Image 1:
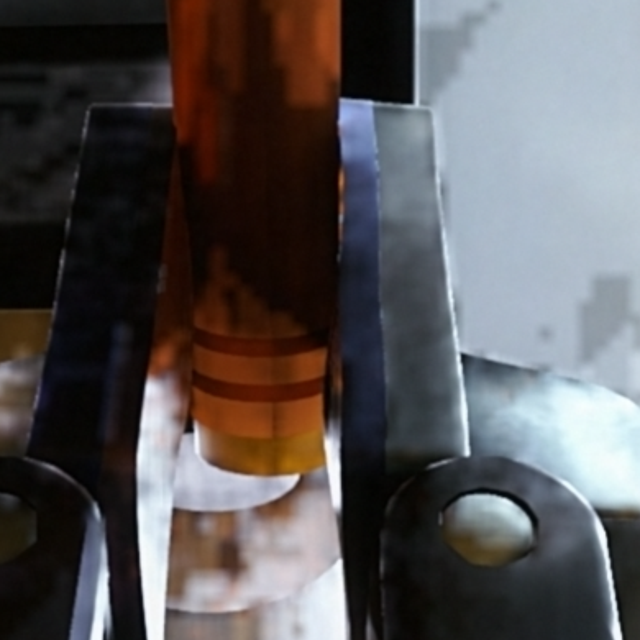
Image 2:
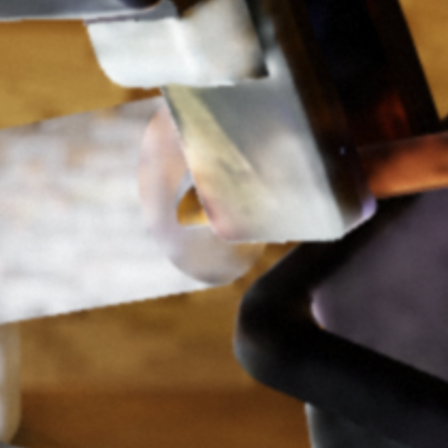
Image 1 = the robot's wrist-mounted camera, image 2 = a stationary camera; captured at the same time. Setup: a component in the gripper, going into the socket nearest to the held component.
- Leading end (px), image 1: (266,453)
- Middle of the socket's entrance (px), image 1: (212,470)
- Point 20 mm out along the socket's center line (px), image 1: (203,292)
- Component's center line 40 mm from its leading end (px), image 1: (255,58)
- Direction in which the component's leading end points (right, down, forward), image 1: [0.04, 0.84, 0.53]
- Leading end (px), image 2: (199,201)
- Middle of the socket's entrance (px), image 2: (206,187)
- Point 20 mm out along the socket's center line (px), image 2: (316,166)
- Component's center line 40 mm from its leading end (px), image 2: (425,163)
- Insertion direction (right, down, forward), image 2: [-0.72, 0.13, 0.68]
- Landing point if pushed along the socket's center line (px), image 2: (188,203)
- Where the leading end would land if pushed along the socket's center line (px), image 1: (267,470)
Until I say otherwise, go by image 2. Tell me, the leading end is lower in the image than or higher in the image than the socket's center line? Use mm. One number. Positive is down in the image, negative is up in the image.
1.6
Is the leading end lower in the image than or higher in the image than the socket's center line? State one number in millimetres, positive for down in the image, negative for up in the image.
1.6
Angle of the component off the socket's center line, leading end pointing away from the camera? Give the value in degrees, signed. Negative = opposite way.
0
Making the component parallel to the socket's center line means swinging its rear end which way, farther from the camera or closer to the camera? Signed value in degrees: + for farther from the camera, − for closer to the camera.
0
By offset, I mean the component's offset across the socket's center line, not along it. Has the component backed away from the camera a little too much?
No
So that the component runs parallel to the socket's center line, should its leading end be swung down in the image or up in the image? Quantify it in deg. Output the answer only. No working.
Down, 1 degree
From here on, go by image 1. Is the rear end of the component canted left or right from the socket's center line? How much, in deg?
0 degrees
